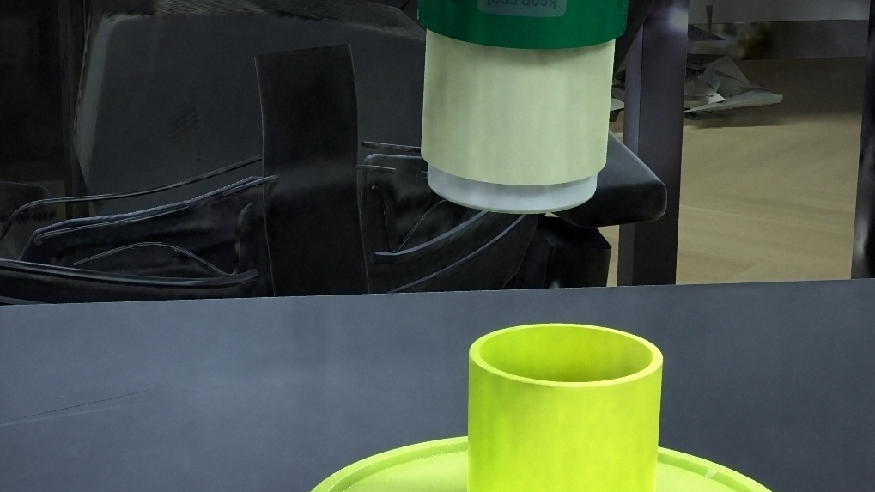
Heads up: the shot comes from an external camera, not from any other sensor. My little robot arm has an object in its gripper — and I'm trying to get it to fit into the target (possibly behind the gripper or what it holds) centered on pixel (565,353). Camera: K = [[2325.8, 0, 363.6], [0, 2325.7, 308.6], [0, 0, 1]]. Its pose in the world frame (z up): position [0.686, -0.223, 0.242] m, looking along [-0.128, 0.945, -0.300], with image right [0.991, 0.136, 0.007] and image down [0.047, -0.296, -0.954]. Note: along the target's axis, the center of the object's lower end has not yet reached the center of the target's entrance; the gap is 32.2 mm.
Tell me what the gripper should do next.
Tilt the object's tail end 4° away from the viewer, pivoting on its bottom. Shift the object 9 mm to the right and 20 mm away from the viewer. Then guide it straight in.

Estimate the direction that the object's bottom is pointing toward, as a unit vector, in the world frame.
[-0.04, 0.07, -1.00]

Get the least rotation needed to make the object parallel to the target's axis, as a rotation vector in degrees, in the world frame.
[-4, -2, 0]

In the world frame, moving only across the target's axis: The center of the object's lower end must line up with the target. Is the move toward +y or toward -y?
+y

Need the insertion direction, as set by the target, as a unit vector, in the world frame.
[0.00, 0.00, -1.00]
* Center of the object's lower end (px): [511, 187]
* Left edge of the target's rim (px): [477, 350]
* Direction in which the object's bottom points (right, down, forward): [-0.03, 0.93, 0.37]
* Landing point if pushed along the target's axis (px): [505, 394]
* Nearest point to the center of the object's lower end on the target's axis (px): [572, 156]
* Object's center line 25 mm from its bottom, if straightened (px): [515, 18]
